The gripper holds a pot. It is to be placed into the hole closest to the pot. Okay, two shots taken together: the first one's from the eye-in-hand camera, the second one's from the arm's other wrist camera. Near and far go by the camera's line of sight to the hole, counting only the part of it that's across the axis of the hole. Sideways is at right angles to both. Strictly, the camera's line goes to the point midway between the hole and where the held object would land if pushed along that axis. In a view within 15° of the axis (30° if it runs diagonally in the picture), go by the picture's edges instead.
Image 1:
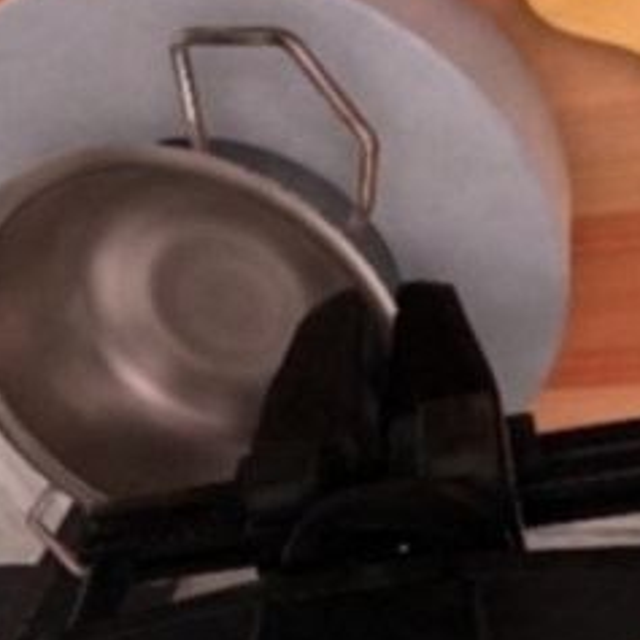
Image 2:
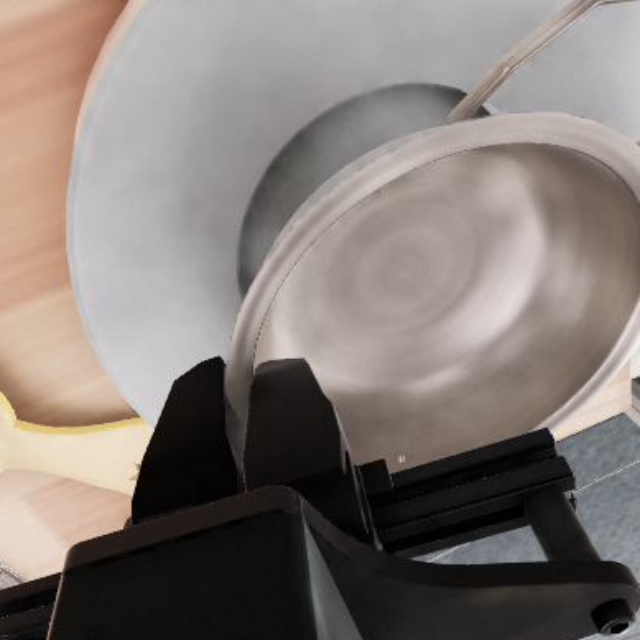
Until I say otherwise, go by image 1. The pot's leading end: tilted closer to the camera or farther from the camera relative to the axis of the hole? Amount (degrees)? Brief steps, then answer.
If it were straight, the pot would be seen about 45° from end-on
It's seen about 37° from end-on
Its back end leans 45 - 37 = 8° closer to the camera, so its leading end points farther from the camera
Answer: farther, 8°
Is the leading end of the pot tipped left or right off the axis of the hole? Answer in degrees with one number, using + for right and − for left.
5
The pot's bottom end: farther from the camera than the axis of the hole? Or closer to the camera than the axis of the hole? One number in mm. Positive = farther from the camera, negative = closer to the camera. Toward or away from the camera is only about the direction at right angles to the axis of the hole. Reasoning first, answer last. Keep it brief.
Image 1: leading end at (231, 303), hole at (238, 288)
Image 2: leading end at (404, 271), hole at (396, 258)
Let g be the gap along the axis, d the offset away from image 1's camera, and s the offset to the right in image 1
s ≈ -0.1 mm
In image 1 it looks 3.6 mm out along the axis: 0.69 g + 0.73 d = 3.6
In image 2 it looks 3.5 mm out along the axis: 0.53 g - 0.37 d - 0.77 s = 3.5
Solving: g = 6.0 mm, d = -0.7 mm
Answer: -0.7
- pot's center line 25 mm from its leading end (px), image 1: (188, 365)
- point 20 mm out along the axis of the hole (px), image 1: (209, 346)
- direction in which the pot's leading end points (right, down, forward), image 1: [0.17, -0.50, 0.85]
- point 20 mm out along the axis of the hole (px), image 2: (428, 294)
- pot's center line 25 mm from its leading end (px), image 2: (448, 337)
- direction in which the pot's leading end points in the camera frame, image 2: [-0.27, -0.68, 0.68]
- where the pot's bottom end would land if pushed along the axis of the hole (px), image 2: (395, 260)
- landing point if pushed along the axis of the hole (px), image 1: (239, 286)
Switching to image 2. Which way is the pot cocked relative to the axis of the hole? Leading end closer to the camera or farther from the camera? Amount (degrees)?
closer, 8°
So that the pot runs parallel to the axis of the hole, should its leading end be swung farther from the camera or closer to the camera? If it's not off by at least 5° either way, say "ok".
farther
